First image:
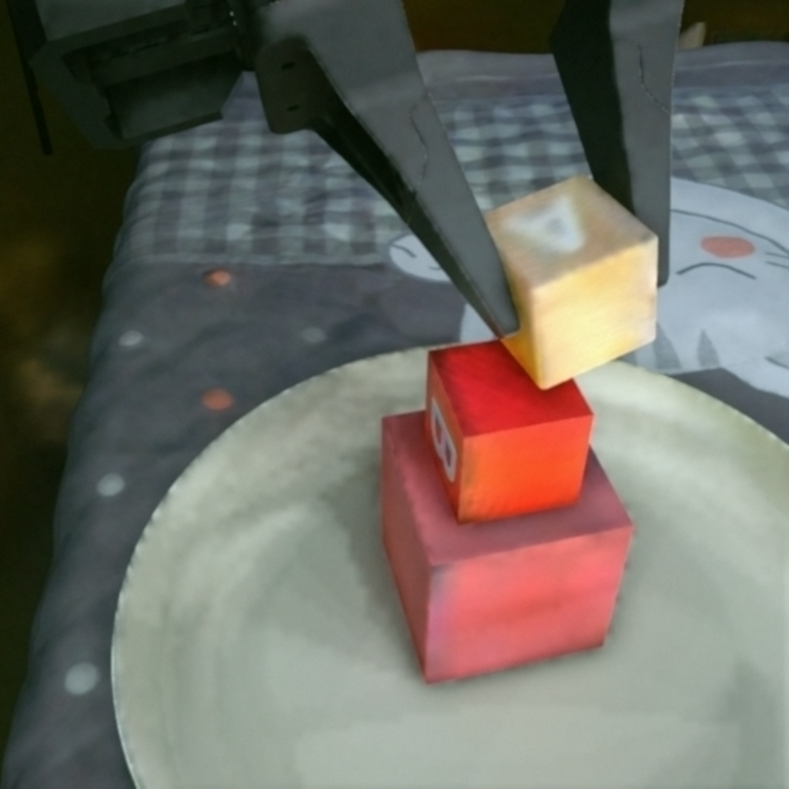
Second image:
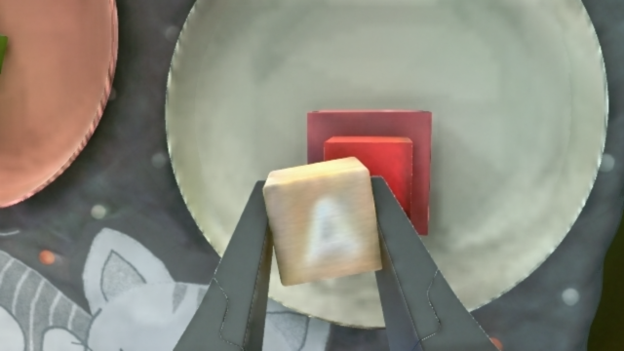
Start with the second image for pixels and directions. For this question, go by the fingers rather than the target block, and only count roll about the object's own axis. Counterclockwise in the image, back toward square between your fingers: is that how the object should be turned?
No
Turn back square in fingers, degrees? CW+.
+8°
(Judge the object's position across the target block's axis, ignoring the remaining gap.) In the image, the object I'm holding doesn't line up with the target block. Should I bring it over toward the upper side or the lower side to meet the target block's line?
upper
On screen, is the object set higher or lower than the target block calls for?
lower
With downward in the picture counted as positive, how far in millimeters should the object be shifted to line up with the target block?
-6 mm
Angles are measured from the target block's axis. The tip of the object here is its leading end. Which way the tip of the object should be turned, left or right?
It should be turned to the right.
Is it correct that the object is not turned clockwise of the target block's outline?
Yes
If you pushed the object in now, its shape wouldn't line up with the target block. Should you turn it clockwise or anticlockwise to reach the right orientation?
Turn it clockwise.
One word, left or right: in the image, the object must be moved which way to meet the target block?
right
